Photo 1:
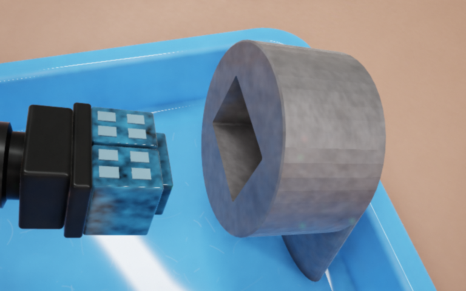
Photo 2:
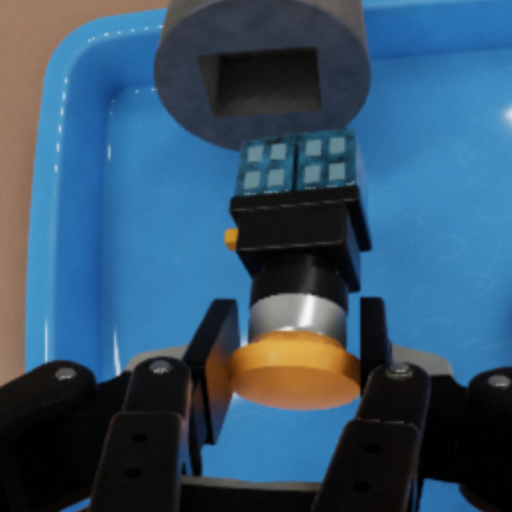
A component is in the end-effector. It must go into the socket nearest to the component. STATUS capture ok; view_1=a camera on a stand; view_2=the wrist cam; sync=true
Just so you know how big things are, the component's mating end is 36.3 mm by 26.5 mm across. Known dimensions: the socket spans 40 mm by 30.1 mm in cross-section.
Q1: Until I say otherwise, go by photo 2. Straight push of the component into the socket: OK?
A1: Not yet. Swing the component's rear end 4° to the right, pivoting on its leading end. Roll it 7° clockwise, as seen from its rear end. Shift the component 15 mm to the left. Then push it straight in.

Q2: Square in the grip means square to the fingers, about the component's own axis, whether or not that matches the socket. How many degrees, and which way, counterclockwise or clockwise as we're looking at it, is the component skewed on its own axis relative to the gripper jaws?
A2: 9 degrees counterclockwise

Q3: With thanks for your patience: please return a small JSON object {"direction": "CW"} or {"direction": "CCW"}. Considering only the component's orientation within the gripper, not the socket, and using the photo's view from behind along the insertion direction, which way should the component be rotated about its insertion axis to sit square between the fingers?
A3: {"direction": "CW"}
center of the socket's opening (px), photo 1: [234, 138]
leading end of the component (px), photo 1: [164, 173]
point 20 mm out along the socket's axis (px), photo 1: [185, 136]
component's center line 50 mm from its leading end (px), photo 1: [5, 164]
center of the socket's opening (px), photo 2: [261, 83]
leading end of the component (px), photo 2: [307, 149]
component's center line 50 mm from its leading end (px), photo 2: [299, 290]
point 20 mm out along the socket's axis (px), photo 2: [259, 126]
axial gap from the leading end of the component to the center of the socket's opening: 30 mm
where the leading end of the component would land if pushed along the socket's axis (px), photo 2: [305, 84]
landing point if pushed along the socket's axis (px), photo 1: [242, 173]
